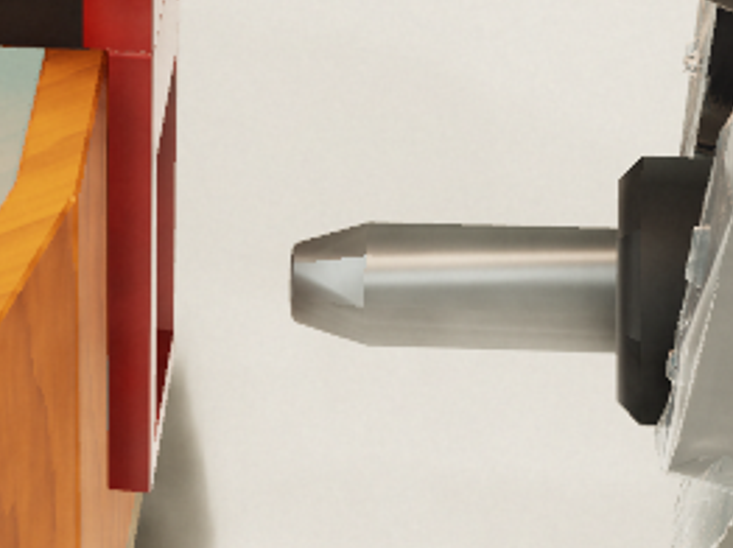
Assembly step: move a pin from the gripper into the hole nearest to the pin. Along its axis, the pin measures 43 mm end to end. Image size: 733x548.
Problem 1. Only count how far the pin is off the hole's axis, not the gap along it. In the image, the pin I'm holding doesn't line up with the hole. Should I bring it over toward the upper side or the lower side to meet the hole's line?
upper
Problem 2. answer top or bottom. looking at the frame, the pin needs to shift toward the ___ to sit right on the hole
top
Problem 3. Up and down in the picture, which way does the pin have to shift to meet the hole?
Up
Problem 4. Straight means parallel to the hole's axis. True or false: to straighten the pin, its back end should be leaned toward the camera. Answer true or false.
false
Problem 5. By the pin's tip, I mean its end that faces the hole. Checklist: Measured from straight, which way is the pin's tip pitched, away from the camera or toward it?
The tip is pitched 3° away from the camera.
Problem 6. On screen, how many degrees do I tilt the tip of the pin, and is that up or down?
3°, up
